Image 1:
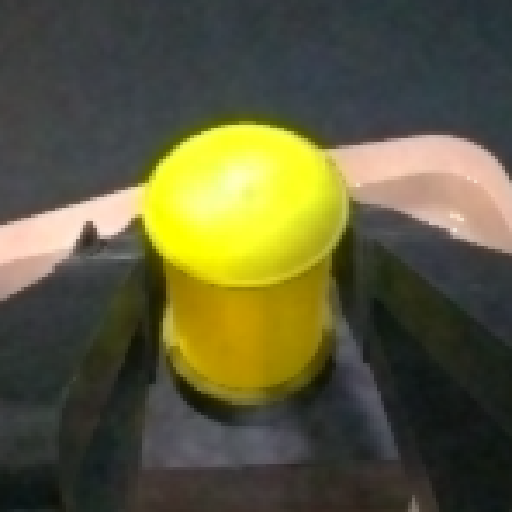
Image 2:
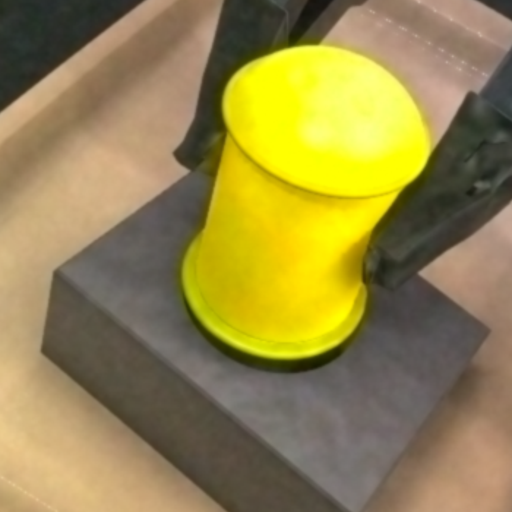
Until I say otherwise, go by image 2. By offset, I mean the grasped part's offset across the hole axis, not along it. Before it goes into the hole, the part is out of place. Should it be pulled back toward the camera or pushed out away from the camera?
Pushed out
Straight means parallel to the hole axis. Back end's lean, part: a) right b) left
b
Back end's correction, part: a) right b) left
a
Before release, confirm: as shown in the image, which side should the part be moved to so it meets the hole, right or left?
Right
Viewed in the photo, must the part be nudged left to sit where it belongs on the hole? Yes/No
No
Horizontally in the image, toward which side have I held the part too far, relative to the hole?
The left.
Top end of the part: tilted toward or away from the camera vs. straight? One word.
away
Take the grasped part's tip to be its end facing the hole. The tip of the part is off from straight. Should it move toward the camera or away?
away
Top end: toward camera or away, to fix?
toward
